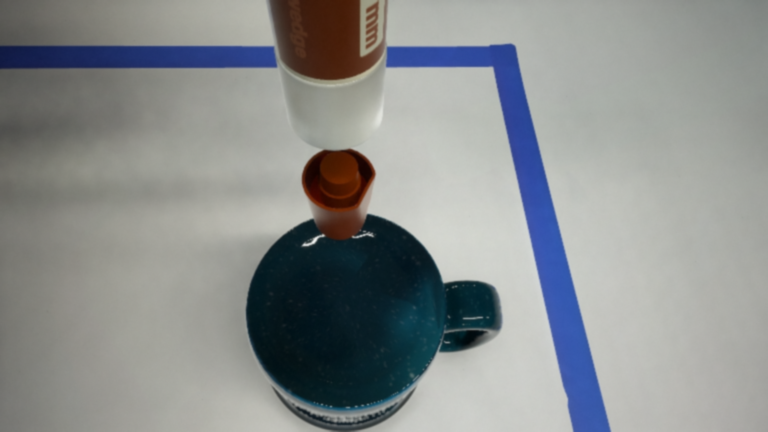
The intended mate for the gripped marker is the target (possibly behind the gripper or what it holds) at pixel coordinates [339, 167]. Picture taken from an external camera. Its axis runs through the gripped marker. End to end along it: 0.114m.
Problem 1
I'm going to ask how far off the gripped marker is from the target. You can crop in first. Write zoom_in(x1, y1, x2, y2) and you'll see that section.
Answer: zoom_in(230, 0, 520, 290)
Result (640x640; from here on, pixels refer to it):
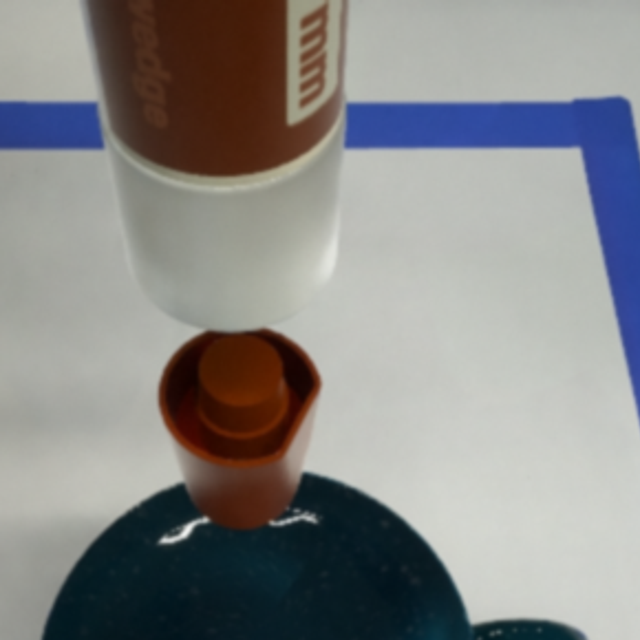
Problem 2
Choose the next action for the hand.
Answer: Swing the gripped marker's top 3 deg closer to the camera, pivoting on its bottom. Shift the gripped marker 1 mm right and 4 mm farther from the camera. Then slide it straight on.
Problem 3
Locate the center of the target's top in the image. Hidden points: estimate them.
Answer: (240, 369)
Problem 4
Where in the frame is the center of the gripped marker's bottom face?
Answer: (232, 249)
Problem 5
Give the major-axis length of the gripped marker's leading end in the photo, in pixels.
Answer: 210 px
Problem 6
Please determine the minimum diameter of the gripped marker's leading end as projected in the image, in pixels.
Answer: 162 px
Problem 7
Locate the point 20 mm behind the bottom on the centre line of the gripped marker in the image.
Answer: (220, 55)
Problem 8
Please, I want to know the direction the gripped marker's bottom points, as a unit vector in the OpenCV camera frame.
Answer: [-0.05, 0.48, 0.88]
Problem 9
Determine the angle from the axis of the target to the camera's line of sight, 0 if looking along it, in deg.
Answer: 31 deg
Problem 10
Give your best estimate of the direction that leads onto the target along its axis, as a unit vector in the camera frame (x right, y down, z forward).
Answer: [-0.08, 0.43, 0.90]
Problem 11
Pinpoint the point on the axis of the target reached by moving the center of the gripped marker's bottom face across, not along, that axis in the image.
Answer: (239, 212)
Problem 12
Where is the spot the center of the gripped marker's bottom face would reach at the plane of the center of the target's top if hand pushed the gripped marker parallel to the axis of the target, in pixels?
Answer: (235, 401)
